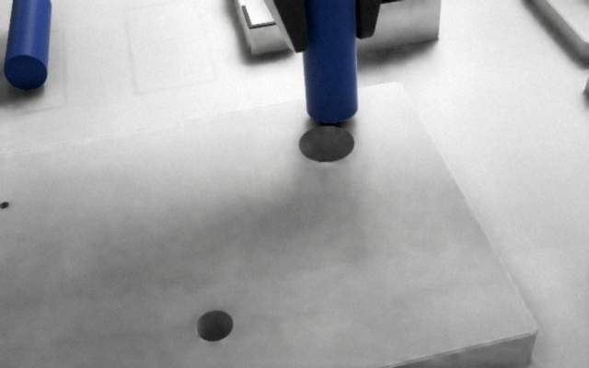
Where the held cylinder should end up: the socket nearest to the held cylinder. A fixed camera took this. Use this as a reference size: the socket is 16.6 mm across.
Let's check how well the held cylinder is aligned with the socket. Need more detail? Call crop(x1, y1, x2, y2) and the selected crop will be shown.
crop(200, 0, 420, 220)
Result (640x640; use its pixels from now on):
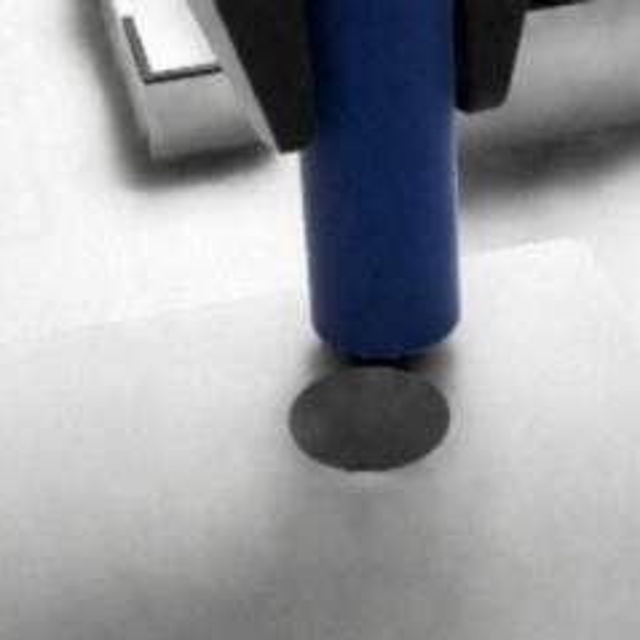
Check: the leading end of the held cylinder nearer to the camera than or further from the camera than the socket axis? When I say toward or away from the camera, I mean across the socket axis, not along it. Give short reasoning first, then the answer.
Bottom at [385, 317], socket at [368, 417]
Gap along the axis ≈ 2.9 mm
Pushed straight in, it lands at [386, 338]
Its miss has a component of 78.0 px further from the camera
Scale that way ≈ 5.97 px/mm
Offset = 78.0 / 5.97 = 13.1 mm
=> further
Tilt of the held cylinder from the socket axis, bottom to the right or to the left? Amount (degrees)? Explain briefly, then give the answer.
Bottom at [385, 317]
30 mm back along its center line: [372, 66]
If it were straight, that would be at [379, 77]
The difference has a component of 6.2 px to the left
At about 10.08 px/mm, that's 6.2 / 10.08 = 0.6 mm
Its rear end leans asin(0.6 / 30) = 1° that way, so its bottom points to the right
=> right, 1°
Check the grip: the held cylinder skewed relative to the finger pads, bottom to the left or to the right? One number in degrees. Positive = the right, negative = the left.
0
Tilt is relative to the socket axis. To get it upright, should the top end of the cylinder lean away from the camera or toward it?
toward
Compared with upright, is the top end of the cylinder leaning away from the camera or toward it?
away
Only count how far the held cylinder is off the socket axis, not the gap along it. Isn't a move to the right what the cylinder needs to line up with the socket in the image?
No
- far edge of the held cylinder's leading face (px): [384, 277]
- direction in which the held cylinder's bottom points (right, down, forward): [0.08, 0.78, 0.63]
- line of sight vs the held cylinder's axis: 56°
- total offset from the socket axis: 13.2 mm
